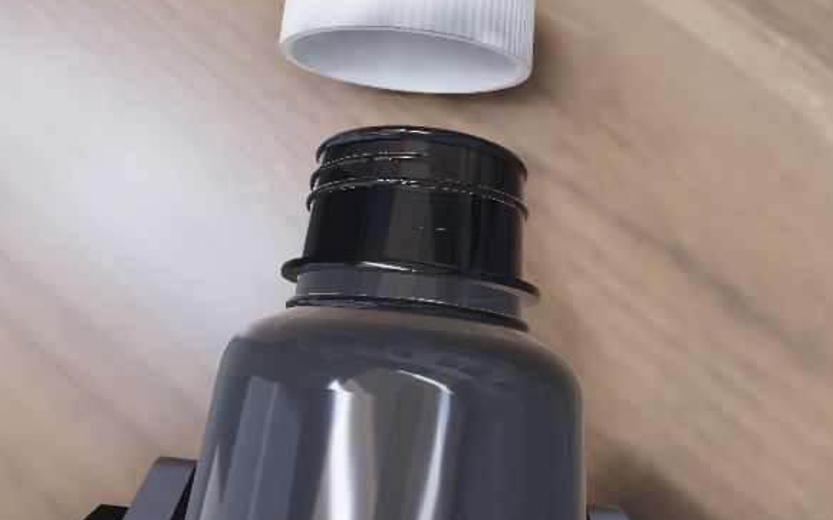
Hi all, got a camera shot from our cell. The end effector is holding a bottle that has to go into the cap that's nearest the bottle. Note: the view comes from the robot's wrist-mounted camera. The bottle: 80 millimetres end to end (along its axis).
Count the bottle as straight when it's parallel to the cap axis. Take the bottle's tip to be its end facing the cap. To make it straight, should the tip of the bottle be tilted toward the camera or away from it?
The tip should be tilted 14° toward the camera.
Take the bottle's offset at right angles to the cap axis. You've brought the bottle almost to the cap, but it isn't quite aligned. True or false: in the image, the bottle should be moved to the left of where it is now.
True
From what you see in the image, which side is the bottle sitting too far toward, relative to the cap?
The right
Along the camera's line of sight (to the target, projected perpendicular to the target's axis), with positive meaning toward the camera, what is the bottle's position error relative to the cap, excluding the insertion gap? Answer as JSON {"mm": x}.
{"mm": -8.1}
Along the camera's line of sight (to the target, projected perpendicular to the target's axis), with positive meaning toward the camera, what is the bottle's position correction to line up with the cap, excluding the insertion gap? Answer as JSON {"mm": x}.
{"mm": 8.1}
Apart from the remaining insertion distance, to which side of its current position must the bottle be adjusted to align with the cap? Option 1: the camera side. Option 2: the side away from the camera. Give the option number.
1
